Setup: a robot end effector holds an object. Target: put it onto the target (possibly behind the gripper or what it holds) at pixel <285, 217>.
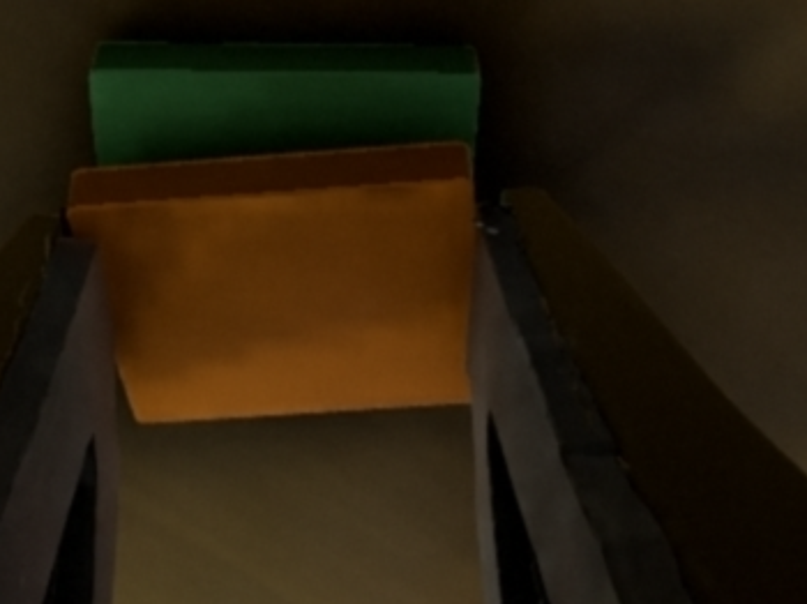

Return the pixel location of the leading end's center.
(290, 271)

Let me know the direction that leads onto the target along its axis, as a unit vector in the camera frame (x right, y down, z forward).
[0.01, -0.54, 0.84]

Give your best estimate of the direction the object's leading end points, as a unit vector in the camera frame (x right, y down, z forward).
[-0.01, -0.66, 0.75]

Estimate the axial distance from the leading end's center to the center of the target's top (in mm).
2.3

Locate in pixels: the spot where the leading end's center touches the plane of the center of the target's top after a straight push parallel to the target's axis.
(290, 246)

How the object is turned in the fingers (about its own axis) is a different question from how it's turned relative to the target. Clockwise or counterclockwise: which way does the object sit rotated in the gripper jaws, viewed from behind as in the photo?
Counterclockwise

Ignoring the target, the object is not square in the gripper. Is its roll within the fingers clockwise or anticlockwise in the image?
Anticlockwise

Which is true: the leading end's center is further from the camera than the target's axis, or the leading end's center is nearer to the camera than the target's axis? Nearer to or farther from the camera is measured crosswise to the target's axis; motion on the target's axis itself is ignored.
further

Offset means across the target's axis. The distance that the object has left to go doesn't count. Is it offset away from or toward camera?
Away

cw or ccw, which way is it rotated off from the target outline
ccw

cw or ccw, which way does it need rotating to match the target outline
cw

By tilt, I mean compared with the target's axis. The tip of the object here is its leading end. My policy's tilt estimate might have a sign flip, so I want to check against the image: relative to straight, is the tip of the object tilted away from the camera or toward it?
The tip is tilted toward the camera.

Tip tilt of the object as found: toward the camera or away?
As found, the tip is tilted 8° toward the camera.

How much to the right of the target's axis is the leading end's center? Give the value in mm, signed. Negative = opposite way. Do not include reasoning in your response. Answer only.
0.4

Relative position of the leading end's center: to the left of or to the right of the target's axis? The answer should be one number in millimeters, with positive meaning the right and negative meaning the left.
0.4
